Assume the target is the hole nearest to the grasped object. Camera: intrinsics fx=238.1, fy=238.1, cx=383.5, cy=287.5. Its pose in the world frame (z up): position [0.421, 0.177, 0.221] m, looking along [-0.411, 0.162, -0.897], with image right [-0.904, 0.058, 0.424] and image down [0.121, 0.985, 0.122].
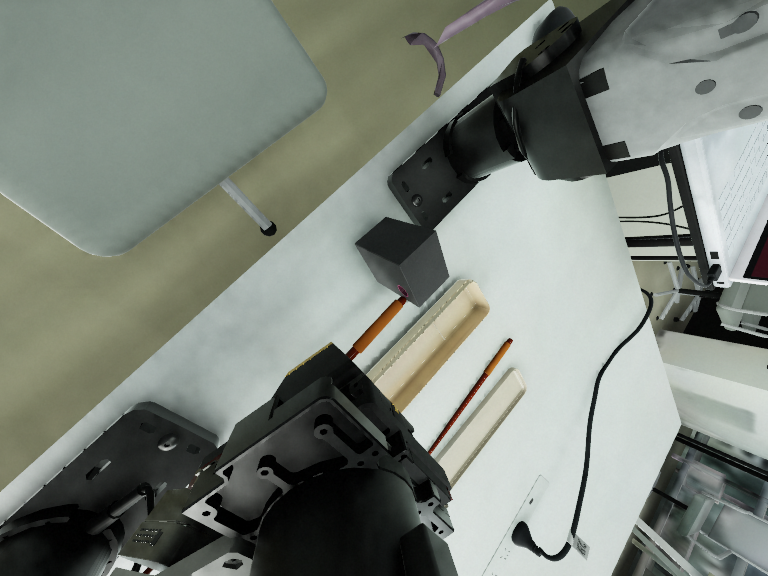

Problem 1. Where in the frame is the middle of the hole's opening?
(402, 291)
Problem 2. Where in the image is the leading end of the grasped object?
(404, 297)
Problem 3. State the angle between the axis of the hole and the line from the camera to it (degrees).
73°
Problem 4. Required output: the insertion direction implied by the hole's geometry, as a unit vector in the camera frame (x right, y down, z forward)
[0.70, -0.67, 0.24]
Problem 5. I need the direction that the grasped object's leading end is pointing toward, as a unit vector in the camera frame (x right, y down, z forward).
[0.66, -0.65, 0.38]
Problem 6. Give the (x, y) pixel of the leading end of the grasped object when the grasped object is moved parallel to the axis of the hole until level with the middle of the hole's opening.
(405, 297)
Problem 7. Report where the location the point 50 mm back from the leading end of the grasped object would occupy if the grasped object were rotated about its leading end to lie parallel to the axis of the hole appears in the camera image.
(362, 339)
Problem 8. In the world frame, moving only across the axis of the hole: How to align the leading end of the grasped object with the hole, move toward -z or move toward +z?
+z
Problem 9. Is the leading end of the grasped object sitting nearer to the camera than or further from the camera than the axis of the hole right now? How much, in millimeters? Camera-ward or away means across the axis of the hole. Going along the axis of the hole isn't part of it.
Can't tell exactly from this view: probably between 3 mm nearer and 10 mm further. I'd look again from closer, or from another side.
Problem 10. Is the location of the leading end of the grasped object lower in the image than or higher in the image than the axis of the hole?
lower
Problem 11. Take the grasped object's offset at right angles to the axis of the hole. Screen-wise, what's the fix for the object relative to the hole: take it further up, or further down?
Take it further up on the screen.
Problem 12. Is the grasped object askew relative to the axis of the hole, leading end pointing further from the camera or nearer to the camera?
further
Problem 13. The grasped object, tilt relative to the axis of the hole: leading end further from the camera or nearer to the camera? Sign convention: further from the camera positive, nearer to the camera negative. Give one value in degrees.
8
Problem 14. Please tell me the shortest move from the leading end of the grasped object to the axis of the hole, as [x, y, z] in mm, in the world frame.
[4.6, -6.5, 4.3]
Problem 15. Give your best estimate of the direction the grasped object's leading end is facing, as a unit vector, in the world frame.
[-0.83, -0.54, -0.14]
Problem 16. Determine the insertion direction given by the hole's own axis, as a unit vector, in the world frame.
[-0.81, -0.58, 0.00]
